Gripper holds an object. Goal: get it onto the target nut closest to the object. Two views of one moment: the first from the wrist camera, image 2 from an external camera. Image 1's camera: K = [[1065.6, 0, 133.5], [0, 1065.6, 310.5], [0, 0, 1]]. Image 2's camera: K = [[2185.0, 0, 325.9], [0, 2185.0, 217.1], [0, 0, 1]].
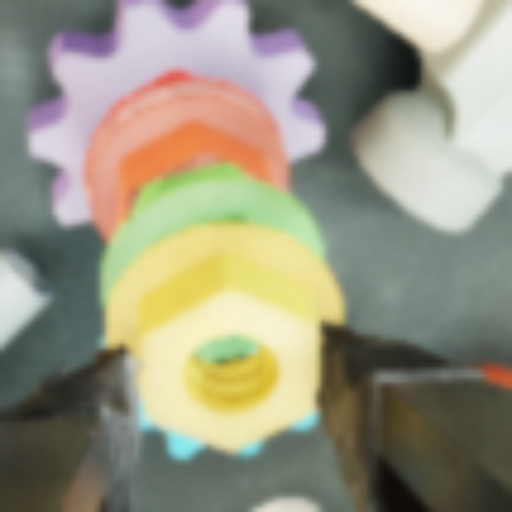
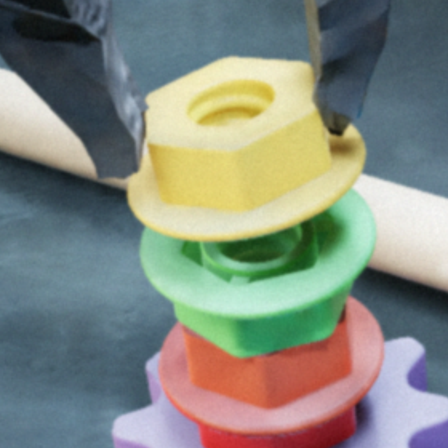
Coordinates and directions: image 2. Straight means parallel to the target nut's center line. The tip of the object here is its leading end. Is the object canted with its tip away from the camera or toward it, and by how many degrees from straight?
Tip toward the camera, 7°

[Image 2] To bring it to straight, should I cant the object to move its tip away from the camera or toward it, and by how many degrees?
Tip away from the camera, 7°

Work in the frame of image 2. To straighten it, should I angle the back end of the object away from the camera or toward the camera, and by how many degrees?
Toward the camera, 7 degrees

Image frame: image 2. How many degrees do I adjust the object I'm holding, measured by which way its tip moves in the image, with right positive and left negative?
-5°

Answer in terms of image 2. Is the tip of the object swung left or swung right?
It's swung right.
